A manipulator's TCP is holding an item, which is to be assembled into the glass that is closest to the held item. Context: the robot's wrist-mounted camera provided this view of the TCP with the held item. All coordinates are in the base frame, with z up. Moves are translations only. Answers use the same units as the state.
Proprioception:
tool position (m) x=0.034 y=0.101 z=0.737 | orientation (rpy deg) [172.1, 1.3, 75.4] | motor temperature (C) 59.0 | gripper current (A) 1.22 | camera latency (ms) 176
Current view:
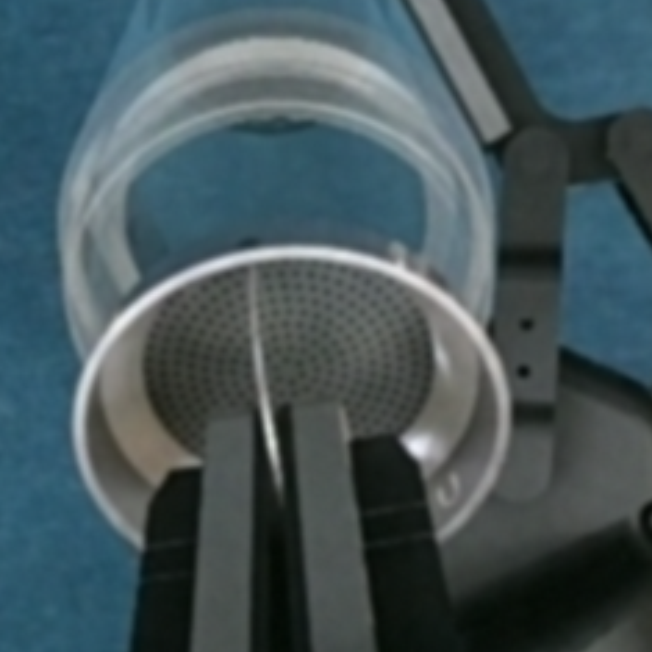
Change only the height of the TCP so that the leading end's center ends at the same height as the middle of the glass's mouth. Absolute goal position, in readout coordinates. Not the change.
x=0.034 y=0.101 z=0.718
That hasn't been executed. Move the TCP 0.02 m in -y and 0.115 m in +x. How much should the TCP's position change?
x=0.115 y=-0.020 z=0.000
